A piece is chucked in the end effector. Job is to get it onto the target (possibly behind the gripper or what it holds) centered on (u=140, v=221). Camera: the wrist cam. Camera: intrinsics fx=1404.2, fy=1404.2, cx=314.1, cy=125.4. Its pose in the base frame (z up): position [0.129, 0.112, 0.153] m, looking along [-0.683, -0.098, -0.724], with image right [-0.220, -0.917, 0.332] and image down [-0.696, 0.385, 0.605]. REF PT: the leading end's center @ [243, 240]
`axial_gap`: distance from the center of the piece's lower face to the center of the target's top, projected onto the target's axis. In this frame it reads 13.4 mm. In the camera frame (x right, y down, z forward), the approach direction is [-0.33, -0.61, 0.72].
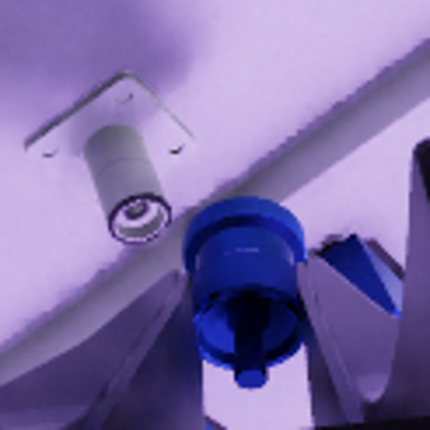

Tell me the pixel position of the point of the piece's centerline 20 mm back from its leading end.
[250, 363]
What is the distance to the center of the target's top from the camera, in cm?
18.1 cm
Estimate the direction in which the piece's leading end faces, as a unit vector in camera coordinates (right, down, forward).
[-0.07, -0.60, 0.80]
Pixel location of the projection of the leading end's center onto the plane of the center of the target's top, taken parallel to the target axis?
[212, 170]
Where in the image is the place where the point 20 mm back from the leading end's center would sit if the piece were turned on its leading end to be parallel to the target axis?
[297, 362]
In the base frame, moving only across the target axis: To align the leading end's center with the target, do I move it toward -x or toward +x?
-x
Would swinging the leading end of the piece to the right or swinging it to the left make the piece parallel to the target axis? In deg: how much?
left, 14 degrees
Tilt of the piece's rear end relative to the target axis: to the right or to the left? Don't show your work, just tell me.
left
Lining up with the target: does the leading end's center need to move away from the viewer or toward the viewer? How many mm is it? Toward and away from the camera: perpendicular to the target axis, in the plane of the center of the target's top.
away, 3 mm
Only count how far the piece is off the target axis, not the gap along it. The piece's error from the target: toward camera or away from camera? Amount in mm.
Toward camera, 3 mm.
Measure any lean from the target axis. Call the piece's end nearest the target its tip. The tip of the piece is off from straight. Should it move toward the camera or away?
toward
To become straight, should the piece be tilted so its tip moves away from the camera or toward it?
It should be tilted so its tip moves toward the camera.
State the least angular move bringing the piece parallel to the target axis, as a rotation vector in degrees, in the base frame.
[14, -6, 0]
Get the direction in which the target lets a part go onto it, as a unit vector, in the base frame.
[0.00, 0.00, -1.00]
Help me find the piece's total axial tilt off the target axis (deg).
15 degrees
